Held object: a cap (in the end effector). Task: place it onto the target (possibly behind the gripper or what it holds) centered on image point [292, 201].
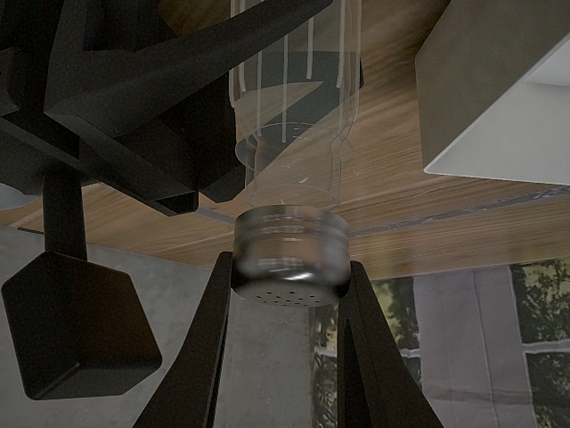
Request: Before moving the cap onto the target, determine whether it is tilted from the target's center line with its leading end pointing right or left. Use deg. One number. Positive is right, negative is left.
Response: 1

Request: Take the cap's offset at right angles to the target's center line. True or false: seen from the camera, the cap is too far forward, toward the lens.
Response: True

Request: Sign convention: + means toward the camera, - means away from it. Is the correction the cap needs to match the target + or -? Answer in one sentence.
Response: The correction is -.

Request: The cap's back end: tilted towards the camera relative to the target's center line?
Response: yes
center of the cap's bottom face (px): (292, 228)
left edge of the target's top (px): (243, 199)
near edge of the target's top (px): (293, 182)
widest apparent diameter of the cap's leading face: 115 px
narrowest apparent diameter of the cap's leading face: 42 px
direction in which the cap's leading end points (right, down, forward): [0.06, -0.92, 0.39]
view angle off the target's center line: 70 degrees
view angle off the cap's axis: 69 degrees

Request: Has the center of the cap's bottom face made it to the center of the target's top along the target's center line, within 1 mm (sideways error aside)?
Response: no
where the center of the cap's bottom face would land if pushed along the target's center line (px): (292, 194)
